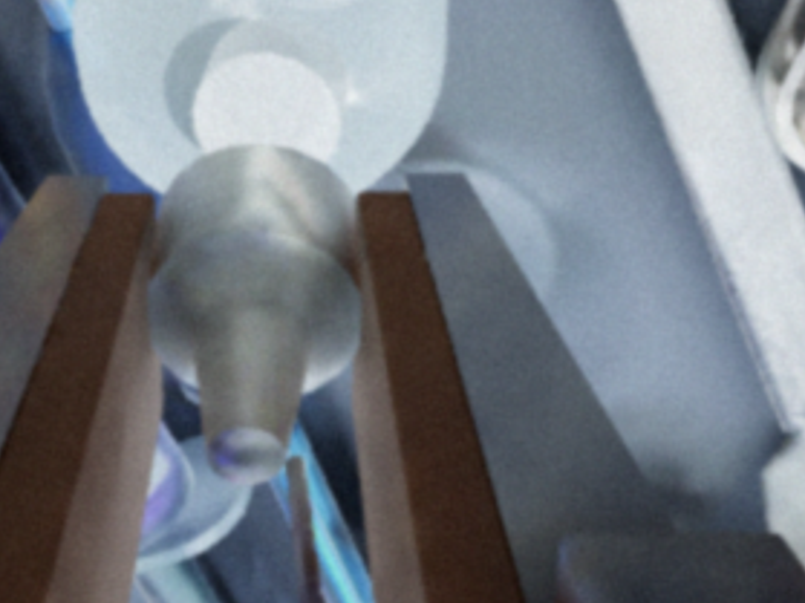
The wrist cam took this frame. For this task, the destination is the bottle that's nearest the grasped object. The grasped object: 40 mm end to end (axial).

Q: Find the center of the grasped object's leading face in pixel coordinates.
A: (258, 229)
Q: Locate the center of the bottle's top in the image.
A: (266, 121)
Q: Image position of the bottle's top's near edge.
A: (282, 54)
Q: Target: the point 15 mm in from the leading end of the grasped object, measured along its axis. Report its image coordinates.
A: (249, 392)
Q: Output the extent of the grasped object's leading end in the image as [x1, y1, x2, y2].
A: [157, 144, 359, 308]
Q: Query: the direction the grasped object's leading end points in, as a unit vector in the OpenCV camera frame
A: [0.02, -0.60, 0.80]
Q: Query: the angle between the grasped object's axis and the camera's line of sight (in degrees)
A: 36
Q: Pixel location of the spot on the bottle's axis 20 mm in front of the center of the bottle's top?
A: (222, 297)
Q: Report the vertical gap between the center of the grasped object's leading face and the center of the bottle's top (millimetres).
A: 5
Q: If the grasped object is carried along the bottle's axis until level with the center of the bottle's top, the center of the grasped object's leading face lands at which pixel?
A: (268, 188)
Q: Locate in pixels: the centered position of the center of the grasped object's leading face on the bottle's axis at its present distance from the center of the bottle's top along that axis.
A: (256, 160)
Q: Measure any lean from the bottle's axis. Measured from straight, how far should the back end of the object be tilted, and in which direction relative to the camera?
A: 3°, toward the camera
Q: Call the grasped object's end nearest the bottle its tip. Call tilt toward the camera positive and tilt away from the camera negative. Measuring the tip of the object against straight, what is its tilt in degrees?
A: +3°
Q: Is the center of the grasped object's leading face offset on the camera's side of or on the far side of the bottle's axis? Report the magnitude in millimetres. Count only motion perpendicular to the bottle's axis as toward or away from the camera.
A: 5 mm to the far side
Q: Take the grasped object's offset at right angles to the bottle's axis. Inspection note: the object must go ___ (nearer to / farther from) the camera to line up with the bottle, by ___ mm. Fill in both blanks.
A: Nearer to, 5 mm
